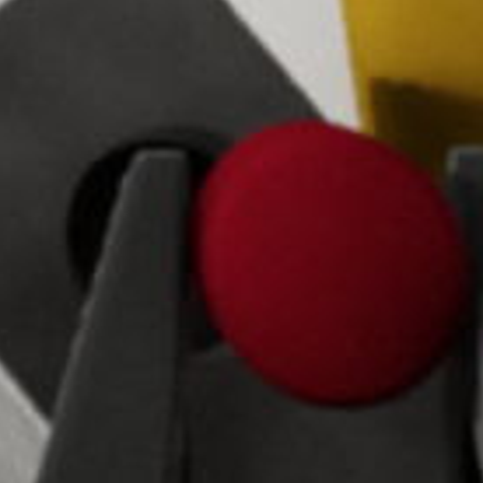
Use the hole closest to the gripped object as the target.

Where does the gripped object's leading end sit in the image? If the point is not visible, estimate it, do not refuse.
(314, 250)

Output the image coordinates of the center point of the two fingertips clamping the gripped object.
(315, 190)

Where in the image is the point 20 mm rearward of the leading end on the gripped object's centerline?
(359, 271)

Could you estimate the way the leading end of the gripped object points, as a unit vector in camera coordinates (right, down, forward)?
[-0.07, 0.19, 0.98]

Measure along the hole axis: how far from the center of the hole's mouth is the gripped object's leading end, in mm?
Hard to tell when looking along the axis: probably 16 to 33 mm. A look from the side would help.

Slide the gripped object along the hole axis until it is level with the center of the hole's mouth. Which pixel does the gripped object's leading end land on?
(243, 264)

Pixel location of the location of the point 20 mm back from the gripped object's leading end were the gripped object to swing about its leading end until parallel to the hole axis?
(386, 237)

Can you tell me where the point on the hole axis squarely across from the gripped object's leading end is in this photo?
(239, 225)

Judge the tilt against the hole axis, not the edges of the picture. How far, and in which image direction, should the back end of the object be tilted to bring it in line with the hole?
5° to the right

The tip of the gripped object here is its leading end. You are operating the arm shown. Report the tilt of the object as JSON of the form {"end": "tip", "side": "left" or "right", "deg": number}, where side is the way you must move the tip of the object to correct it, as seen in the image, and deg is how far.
{"end": "tip", "side": "left", "deg": 5}

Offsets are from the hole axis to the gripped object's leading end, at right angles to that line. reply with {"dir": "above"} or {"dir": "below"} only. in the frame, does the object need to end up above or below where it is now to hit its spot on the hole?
{"dir": "above"}

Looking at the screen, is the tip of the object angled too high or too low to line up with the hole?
Too high
